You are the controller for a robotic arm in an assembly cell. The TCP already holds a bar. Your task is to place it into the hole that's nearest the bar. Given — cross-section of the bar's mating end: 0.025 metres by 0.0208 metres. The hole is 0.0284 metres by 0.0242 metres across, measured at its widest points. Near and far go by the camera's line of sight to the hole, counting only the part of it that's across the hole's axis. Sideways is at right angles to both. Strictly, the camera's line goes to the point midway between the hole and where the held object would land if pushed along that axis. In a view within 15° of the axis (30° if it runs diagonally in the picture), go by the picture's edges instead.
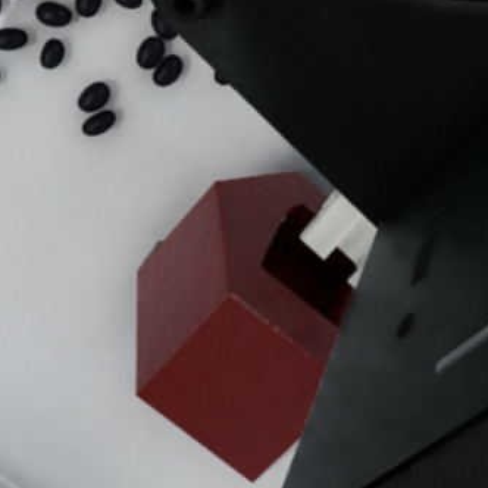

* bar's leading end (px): (354, 242)
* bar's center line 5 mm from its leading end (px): (368, 228)
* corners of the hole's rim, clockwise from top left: (293, 196), (368, 257), (351, 338), (259, 265)
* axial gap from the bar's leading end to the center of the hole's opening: 10.7 mm
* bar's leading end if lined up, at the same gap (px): (350, 230)
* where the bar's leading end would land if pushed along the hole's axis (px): (323, 274)

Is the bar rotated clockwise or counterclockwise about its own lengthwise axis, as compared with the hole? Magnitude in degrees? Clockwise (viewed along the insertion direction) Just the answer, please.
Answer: clockwise, 8 degrees

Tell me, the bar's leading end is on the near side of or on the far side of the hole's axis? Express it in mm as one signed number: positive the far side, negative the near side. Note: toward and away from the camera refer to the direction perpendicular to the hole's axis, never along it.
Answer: -2.2

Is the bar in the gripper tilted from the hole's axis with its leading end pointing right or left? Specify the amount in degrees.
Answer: right, 1 degree

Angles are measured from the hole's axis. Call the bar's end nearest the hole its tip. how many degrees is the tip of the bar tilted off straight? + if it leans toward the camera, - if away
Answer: -5°

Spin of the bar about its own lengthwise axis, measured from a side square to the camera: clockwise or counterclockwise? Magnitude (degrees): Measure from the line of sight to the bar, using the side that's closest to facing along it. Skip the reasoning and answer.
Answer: counterclockwise, 7 degrees

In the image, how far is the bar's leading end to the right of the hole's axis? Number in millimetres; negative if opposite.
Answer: 2.5

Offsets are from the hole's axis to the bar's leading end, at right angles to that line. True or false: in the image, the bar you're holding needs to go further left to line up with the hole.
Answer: True
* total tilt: 5 degrees
